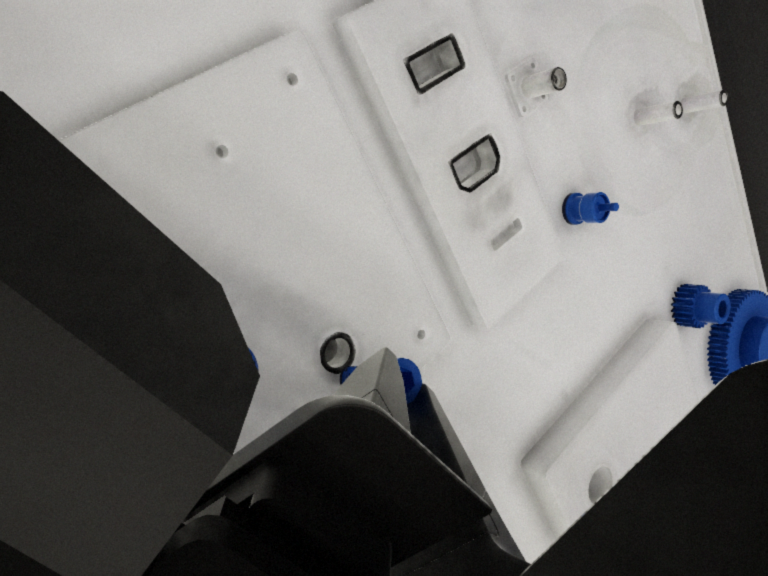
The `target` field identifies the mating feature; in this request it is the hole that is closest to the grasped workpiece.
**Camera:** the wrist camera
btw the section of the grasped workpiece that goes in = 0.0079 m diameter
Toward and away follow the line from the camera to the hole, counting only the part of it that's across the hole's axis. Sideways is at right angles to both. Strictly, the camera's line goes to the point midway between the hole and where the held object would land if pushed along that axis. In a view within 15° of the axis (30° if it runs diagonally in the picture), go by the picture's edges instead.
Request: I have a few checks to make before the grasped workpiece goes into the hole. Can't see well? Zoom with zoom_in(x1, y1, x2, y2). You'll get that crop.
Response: zoom_in(280, 310, 410, 440)
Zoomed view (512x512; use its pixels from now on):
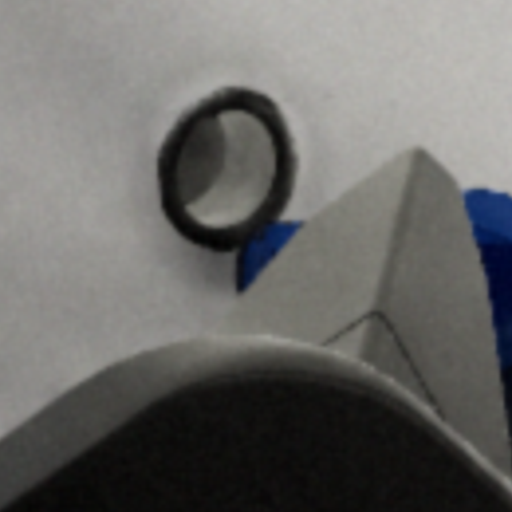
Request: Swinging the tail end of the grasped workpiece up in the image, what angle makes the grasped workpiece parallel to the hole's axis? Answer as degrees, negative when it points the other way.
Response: -10
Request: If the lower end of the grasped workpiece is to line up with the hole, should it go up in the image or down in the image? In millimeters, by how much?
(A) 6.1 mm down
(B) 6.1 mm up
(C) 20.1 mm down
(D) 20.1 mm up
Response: B
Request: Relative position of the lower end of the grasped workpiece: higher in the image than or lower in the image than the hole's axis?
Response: lower
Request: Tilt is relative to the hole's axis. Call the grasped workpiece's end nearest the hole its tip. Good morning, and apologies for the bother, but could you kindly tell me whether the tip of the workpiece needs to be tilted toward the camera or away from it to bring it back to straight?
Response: Toward
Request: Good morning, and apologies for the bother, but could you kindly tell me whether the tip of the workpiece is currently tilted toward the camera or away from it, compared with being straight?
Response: Away
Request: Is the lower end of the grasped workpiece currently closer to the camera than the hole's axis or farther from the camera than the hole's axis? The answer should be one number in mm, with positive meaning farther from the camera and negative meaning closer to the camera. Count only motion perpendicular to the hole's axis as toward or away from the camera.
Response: 4.7
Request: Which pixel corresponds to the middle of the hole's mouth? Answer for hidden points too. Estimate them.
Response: x=228, y=169
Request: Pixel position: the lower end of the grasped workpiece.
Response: x=277, y=273
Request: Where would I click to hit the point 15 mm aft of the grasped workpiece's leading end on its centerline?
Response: x=383, y=277
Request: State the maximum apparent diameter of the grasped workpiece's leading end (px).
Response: 104
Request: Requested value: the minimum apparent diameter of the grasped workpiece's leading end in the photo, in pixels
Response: 88
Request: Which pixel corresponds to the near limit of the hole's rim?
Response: x=180, y=151
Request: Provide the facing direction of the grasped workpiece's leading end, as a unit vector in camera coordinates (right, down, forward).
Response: [-0.55, 0.11, 0.83]
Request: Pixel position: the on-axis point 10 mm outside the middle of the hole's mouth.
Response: x=295, y=192
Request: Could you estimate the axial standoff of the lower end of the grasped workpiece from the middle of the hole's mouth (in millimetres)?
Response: 4.6
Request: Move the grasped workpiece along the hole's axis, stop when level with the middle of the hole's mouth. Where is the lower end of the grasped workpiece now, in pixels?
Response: x=248, y=261
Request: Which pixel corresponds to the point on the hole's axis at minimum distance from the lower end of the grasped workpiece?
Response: x=258, y=179
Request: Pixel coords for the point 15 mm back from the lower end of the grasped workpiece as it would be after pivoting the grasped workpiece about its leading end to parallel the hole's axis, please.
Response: x=384, y=316
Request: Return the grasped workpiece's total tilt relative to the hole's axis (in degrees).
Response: 11
